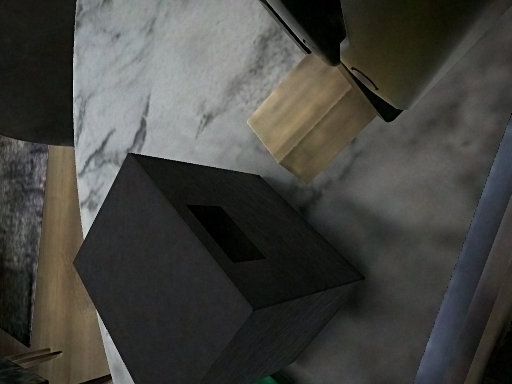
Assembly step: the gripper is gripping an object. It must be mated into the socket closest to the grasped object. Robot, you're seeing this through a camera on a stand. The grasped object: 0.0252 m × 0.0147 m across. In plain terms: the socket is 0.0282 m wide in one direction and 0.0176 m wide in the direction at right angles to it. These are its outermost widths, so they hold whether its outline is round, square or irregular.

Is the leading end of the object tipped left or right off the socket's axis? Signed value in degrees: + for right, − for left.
-10

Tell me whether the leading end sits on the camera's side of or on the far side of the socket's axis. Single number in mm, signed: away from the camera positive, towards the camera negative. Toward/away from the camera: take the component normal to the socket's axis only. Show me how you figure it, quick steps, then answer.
Leading end at (275, 152), socket at (226, 231)
Gap along the axis ≈ 32.6 mm
Pushed straight in, it lands at (223, 232)
Its miss has a component of 2.1 px towards the camera
Scale that way ≈ 1.34 px/mm
Offset = 2.1 / 1.34 = 1.6 mm
Final answer: -1.6

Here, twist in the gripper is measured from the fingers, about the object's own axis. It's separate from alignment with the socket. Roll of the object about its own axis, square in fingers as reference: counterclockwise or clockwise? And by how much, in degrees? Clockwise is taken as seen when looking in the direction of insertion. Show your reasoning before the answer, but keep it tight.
Across its leading end, its midline runs from (260, 140) to (289, 163)
Square in the fingers, that would run from (262, 143) to (287, 160)
So it's rolled about 11° clockwise
Final answer: Clockwise, 11 deg

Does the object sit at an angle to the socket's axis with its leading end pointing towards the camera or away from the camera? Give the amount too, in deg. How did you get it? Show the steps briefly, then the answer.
If it were straight, the object would be seen about 77° from end-on
It's seen about 83° from end-on
Its back end leans 83 - 77 = 6° away from the camera, so its leading end points towards the camera
Final answer: Towards, 6 deg

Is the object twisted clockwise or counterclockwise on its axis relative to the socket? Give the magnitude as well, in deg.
Clockwise, 18 deg

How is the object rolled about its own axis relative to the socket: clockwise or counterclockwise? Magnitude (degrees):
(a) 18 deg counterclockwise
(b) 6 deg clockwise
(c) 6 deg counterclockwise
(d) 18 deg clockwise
d
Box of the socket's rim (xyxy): [185, 204, 266, 262]
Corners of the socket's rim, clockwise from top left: (185, 204), (220, 206), (266, 258), (233, 262)
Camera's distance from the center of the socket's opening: 13.3 cm
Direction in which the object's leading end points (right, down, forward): [-0.68, 0.70, 0.22]
